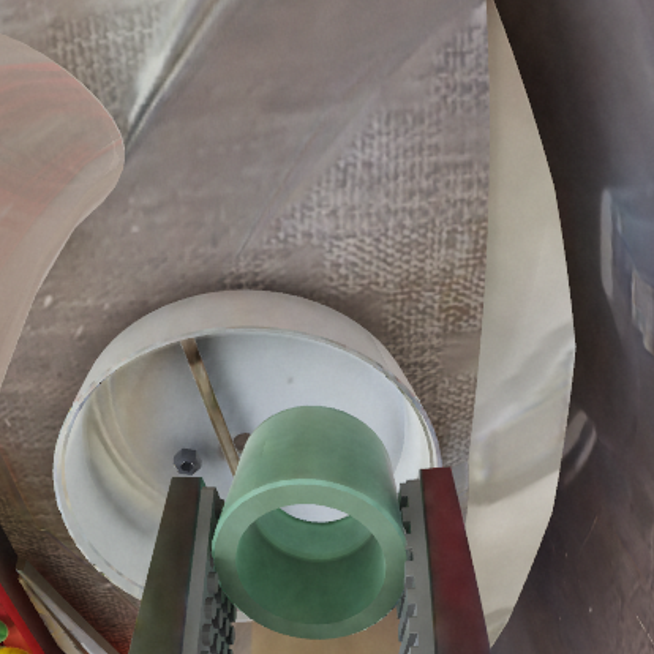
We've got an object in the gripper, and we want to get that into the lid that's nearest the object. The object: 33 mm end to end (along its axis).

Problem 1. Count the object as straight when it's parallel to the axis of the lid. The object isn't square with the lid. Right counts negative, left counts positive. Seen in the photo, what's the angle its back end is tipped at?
7°

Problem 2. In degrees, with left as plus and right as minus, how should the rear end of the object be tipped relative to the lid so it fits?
-7°

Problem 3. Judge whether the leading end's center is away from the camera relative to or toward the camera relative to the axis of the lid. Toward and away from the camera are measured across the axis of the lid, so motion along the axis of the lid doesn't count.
toward

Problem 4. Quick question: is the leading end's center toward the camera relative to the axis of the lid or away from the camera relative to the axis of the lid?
toward

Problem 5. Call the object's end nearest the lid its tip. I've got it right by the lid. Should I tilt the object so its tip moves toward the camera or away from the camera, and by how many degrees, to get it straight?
Tip toward the camera, 14°

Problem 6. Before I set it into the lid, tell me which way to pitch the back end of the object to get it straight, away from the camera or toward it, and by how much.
Away from the camera by 14°

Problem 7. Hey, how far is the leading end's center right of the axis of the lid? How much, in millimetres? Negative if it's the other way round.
+15.0

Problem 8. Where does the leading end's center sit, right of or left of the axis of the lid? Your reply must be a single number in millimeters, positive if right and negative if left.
+15.0
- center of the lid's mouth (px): (247, 504)
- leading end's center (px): (316, 472)
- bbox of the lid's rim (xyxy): [57, 332, 438, 617]
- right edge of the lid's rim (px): (437, 486)
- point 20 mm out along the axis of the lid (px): (247, 566)

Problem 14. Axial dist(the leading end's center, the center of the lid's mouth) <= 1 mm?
no
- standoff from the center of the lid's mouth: 19.8 mm
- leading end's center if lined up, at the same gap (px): (247, 565)
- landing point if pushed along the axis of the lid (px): (307, 414)
